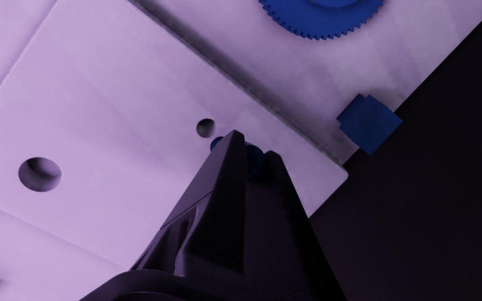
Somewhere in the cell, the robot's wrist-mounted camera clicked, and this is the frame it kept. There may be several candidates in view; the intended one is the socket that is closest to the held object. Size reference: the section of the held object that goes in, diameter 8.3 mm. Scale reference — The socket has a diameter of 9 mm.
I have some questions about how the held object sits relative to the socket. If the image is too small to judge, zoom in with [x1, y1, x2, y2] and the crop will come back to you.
[160, 90, 260, 190]
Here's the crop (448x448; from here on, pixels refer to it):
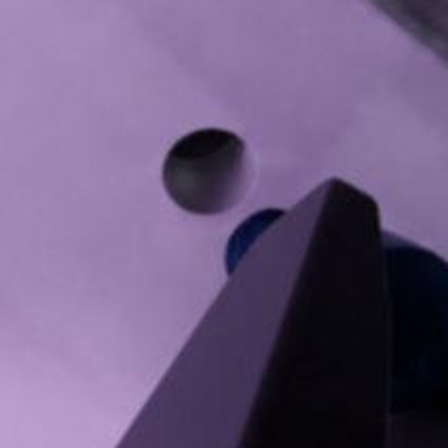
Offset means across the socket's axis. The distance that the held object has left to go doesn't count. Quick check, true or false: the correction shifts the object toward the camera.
False
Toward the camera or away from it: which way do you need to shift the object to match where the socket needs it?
Away
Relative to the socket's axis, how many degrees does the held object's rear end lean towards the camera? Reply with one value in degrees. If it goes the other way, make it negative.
+10
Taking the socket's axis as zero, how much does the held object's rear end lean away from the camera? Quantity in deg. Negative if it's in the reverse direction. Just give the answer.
-10
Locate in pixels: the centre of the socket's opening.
[210, 172]
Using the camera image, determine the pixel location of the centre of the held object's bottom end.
[268, 253]
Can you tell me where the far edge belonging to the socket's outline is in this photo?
[223, 212]
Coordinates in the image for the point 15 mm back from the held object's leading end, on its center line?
[331, 290]
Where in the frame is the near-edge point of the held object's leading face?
[251, 210]
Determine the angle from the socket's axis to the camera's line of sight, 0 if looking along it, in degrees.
24
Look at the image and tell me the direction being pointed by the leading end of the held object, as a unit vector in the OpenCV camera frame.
[-0.38, -0.20, 0.90]
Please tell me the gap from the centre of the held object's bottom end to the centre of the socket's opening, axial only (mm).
22.3
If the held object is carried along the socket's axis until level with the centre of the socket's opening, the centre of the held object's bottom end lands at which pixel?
[232, 154]
